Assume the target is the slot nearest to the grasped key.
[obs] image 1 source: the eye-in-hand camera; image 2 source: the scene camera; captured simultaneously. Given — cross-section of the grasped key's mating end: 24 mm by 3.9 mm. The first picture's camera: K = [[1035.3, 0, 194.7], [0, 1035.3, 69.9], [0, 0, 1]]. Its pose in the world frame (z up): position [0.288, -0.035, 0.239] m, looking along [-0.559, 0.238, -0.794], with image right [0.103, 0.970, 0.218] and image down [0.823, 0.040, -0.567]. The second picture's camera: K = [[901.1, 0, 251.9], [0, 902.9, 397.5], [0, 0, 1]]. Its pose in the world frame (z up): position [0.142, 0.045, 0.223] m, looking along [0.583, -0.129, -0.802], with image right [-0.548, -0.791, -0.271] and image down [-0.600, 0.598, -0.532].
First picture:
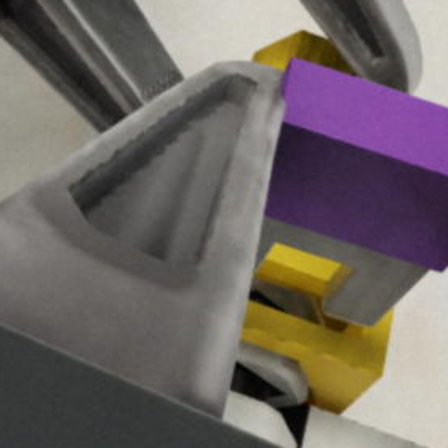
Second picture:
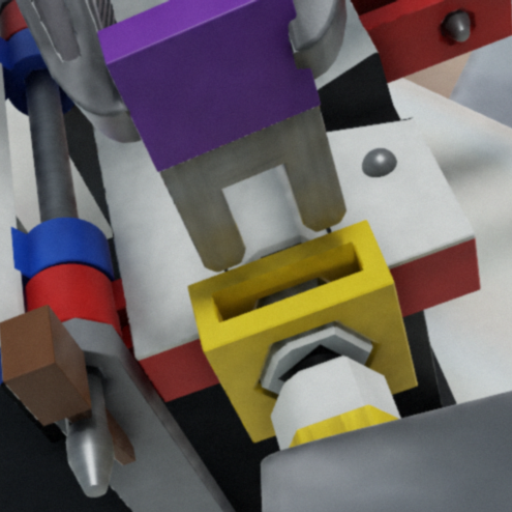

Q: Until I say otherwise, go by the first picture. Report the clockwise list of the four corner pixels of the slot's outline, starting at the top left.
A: (199, 235), (370, 297), (362, 339), (187, 276)
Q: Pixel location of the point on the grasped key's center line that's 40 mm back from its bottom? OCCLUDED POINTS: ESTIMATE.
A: (394, 138)
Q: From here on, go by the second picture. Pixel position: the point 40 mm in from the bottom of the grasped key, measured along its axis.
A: (196, 26)
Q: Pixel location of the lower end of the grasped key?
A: (277, 244)
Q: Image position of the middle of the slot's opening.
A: (285, 282)
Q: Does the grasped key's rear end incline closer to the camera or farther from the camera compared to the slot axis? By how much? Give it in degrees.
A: farther, 1°
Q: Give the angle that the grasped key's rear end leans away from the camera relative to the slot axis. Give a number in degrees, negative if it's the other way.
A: +1
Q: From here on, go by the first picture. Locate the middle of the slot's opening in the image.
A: (279, 287)
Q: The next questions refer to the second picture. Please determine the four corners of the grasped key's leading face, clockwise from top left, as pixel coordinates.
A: (210, 265), (340, 212), (345, 223), (214, 276)
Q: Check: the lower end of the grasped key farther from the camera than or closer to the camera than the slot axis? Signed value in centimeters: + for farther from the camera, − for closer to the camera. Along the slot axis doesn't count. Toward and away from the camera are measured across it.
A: +0.37
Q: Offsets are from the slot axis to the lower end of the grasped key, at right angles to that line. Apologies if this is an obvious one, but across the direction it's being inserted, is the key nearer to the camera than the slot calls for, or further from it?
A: further
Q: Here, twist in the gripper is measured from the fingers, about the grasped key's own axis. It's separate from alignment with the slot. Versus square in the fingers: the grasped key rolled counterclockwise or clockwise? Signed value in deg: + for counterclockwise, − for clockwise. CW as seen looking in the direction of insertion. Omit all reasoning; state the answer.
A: +7
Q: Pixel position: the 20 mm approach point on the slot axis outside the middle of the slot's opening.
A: (252, 194)
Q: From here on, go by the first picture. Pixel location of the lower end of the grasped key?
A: (279, 294)
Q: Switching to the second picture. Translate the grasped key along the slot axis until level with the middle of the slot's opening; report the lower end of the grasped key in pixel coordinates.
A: (284, 264)
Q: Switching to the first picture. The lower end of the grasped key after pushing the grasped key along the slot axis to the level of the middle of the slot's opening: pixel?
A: (268, 309)
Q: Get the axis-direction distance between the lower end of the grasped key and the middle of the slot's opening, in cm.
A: 0.50 cm
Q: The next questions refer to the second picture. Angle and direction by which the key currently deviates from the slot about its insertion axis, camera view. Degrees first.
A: 2° counterclockwise
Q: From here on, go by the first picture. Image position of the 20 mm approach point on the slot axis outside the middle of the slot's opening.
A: (327, 219)
